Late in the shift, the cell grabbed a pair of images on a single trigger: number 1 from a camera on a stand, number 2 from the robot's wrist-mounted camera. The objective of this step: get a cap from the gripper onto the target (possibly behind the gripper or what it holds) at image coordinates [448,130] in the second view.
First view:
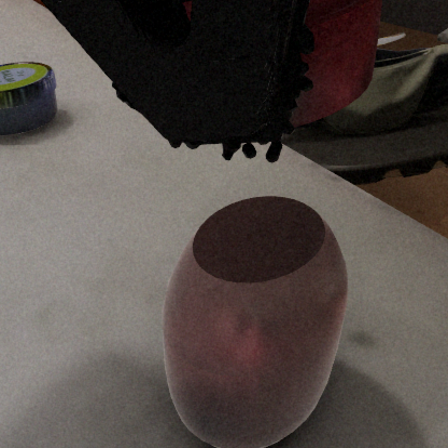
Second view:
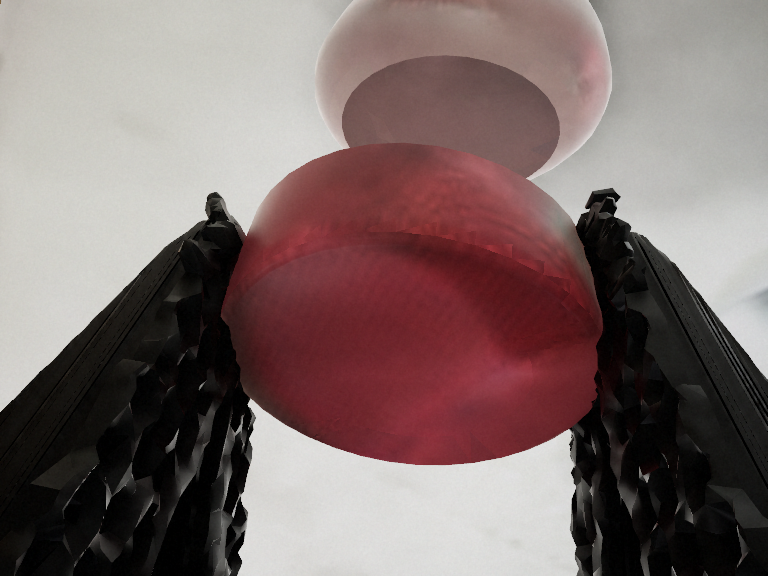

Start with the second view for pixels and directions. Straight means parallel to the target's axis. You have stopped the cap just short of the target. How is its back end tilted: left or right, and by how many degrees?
Right, 4°
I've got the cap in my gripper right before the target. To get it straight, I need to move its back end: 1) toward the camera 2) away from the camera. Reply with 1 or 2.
2
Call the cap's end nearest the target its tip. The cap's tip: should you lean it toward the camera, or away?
toward
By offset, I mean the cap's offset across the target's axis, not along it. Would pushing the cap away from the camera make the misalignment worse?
Yes
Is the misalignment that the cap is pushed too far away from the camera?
Yes
